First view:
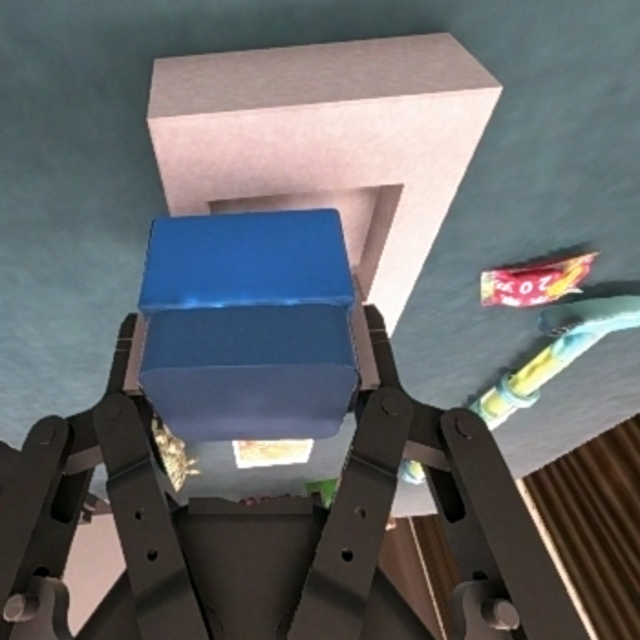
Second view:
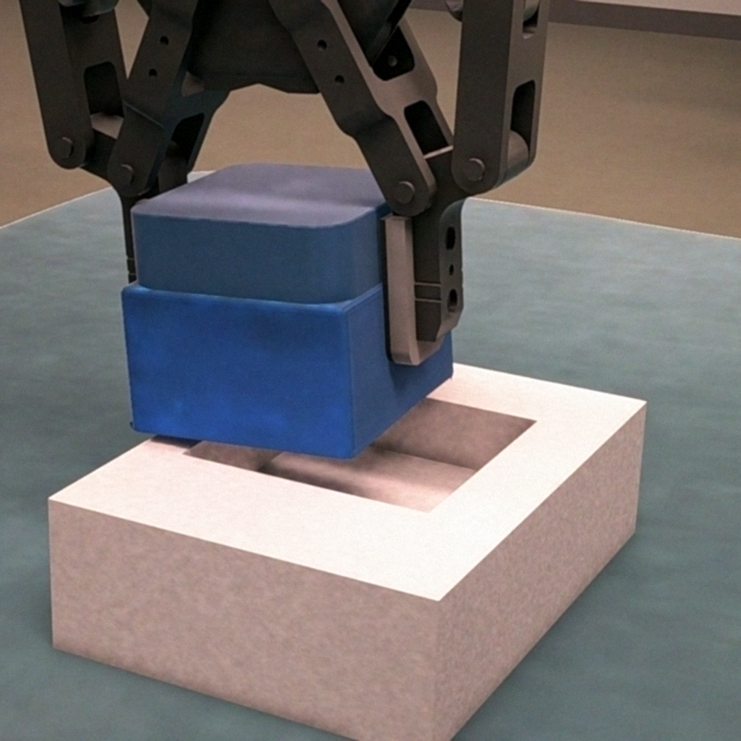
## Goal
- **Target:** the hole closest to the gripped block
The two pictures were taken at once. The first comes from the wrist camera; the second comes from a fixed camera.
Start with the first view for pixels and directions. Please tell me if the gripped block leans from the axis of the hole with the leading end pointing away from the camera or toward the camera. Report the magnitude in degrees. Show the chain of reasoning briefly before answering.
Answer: Leading end at (249, 272)
50 mm back along its center line: (250, 390)
If it were straight, that would be at (263, 389)
The difference has a component of 0.1 px away from the camera
At about 1.35 px/mm, that's 0.1 / 1.35 = 0.1 mm
Its rear end leans asin(0.1 / 50) = 0° that way
Final answer: 0 degrees
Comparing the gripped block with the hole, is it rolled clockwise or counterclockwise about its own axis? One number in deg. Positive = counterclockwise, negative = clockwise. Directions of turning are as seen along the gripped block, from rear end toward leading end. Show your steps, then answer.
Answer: Across its leading end, its midline runs from (171, 276) to (329, 268)
Matched to the hole, that would run from (171, 274) to (328, 270)
So it's rolled about 1° counterclockwise
Final answer: +1
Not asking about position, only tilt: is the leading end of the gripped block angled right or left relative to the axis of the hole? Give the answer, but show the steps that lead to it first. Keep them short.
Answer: Leading end at (249, 272)
50 mm back along its center line: (250, 390)
If it were straight, that would be at (263, 389)
The difference has a component of 12.5 px left
At about 3.08 px/mm, that's 12.5 / 3.08 = 4.1 mm
Its rear end leans asin(4.1 / 50) = 5° that way, so its leading end points right
Final answer: Right
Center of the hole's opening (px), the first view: (298, 260)
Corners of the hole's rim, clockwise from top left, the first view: (205, 201), (405, 183), (366, 302), (222, 315)
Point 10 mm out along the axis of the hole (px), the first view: (303, 278)
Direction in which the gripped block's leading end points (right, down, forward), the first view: [0.01, -0.80, 0.61]
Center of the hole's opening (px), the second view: (365, 436)
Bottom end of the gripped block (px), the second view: (296, 404)
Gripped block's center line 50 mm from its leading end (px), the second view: (285, 218)
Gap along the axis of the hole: 4.7 mm
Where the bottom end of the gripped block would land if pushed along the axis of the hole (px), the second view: (296, 420)
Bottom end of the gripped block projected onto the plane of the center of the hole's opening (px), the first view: (248, 263)
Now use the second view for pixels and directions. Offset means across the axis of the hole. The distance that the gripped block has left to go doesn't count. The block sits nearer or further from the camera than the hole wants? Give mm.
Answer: Further, 10.0 mm.
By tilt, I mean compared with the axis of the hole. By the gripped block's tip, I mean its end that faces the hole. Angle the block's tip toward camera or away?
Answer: away
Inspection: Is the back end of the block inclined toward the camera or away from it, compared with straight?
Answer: The back end is inclined 2° away from the camera.
